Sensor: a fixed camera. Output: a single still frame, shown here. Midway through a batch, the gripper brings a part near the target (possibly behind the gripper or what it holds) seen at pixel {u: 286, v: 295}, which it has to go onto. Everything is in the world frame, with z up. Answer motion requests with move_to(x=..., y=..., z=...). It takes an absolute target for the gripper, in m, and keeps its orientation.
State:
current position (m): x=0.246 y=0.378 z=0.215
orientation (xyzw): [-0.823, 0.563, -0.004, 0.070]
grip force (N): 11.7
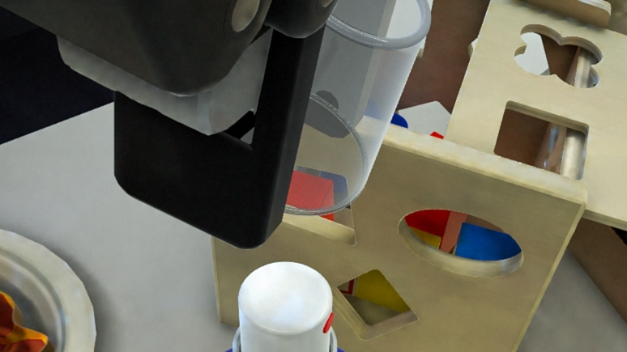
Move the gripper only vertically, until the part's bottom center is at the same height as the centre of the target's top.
move_to(x=0.246, y=0.378, z=0.176)

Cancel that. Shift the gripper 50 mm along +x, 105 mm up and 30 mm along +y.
move_to(x=0.296, y=0.408, z=0.320)
